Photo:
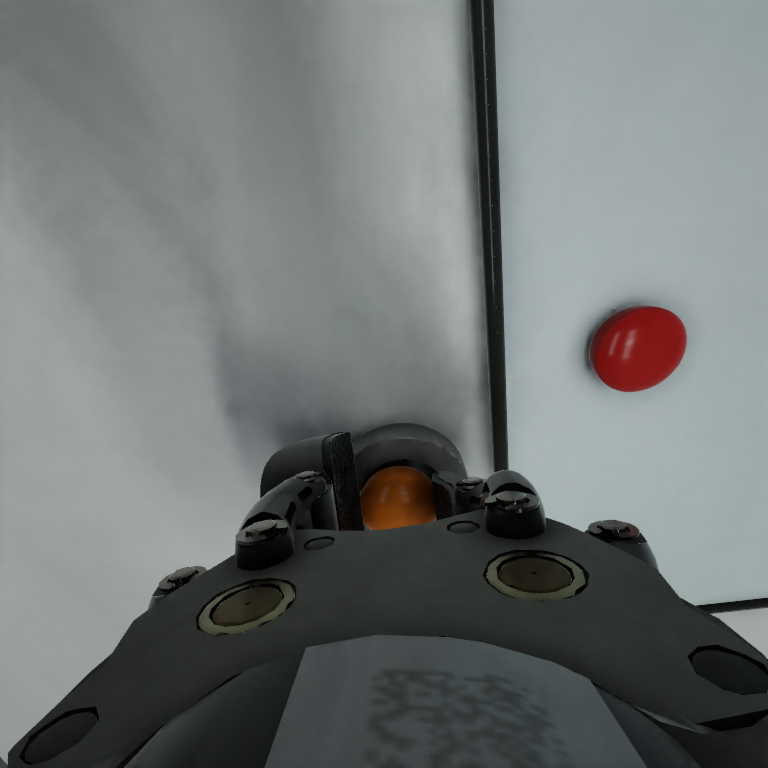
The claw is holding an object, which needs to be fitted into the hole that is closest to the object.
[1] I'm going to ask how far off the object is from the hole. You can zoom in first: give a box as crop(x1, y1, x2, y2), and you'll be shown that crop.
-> crop(290, 370, 480, 560)
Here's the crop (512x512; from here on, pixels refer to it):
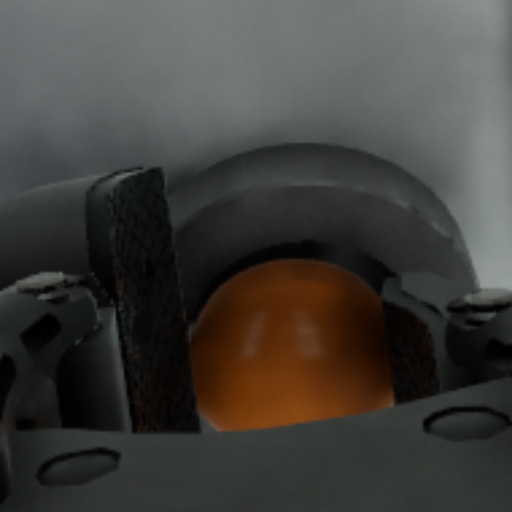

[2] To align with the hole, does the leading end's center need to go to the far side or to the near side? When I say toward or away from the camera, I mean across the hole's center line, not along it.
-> far side

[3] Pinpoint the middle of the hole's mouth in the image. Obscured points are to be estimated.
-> (304, 337)

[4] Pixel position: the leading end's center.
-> (293, 341)

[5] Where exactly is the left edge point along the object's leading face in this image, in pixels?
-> (192, 349)

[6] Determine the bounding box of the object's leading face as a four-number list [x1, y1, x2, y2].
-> [191, 255, 394, 421]

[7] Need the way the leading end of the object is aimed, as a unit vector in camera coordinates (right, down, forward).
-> [-0.02, -0.39, 0.92]

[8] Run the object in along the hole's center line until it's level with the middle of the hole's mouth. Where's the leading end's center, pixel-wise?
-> (292, 330)

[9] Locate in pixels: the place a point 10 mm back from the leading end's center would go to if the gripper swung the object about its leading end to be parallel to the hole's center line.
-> (297, 390)
